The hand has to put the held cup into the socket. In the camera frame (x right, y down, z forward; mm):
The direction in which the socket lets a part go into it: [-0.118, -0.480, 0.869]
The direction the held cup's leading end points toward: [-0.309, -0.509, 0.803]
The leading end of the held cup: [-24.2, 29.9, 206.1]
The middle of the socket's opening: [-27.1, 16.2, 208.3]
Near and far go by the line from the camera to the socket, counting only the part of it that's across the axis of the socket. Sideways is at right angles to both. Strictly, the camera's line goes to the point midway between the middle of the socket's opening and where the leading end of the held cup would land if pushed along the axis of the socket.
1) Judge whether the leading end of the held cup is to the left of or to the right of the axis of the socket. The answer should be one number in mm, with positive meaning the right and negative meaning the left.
2.4

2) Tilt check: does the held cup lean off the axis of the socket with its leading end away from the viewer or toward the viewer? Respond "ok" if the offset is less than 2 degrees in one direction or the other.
toward

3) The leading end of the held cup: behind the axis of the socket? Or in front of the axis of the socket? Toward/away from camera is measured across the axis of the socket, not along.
behind

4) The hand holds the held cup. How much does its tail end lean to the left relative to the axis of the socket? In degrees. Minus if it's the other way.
-11
